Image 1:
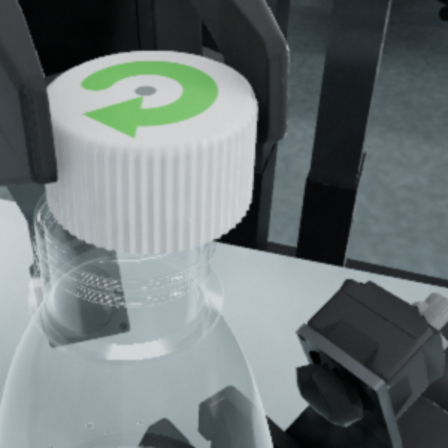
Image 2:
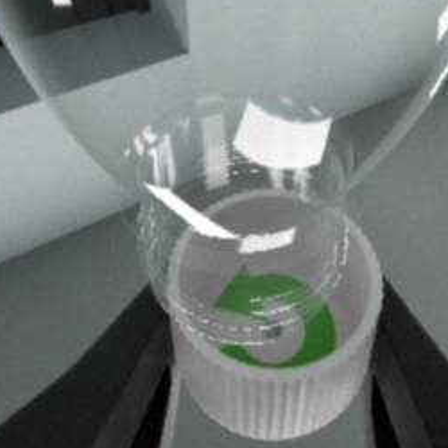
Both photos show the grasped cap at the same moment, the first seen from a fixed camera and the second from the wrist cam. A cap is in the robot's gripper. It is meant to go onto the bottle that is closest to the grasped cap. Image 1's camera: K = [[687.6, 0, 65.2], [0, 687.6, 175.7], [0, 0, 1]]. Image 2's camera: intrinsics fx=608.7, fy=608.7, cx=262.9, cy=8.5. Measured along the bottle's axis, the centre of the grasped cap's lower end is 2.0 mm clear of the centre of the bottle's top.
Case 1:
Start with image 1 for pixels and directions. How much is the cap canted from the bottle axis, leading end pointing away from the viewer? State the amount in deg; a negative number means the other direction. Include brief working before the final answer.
Leading end at (147, 188)
10 mm back along its center line: (146, 133)
If it were straight, that would be at (146, 132)
The difference has a component of 0.8 px toward the viewer
At about 3.28 px/mm, that's 0.8 / 3.28 = 0.2 mm
Its rear end leans asin(0.2 / 10) = 1° that way, so its leading end points away from the viewer
Answer: 1
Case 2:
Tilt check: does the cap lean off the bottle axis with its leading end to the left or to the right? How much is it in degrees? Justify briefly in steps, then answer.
Leading end at (147, 188)
10 mm back along its center line: (146, 133)
If it were straight, that would be at (146, 132)
The difference has a component of 0.5 px to the left
At about 6.8 px/mm, that's 0.5 / 6.8 = 0.1 mm
Its rear end leans asin(0.1 / 10) = 1° that way, so its leading end points to the right
Answer: Right, 1 deg
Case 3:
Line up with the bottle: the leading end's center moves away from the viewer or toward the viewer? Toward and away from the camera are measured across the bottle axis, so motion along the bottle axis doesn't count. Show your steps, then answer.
Image 1: leading end at (147, 188), bottle at (121, 207)
Image 2: leading end at (274, 270), bottle at (244, 255)
Let g be the gap along the axis, d the offset away from image 1's camera, and s the offset to the right in image 1
s ≈ 4.1 mm
In image 1 it looks 2.8 mm out along the axis: 0.82 g + 0.58 d - 0.01 s = 2.8
In image 2 it looks 2.2 mm out along the axis: 0.61 g + 0.78 d - 0.15 s = 2.2
Solving: g = 2.0 mm, d = 2.0 mm
Answer: Toward
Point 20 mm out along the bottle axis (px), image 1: (117, 90)
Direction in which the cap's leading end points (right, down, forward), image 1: [0.08, 0.83, 0.55]
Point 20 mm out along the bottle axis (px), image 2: (245, 336)
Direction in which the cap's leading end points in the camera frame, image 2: [0.02, -0.85, -0.52]
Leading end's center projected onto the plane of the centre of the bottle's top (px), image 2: (274, 261)
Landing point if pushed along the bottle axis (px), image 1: (147, 199)
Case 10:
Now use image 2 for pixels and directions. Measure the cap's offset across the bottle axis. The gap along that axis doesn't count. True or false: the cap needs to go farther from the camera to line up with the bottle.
True
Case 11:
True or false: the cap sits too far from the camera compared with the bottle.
False
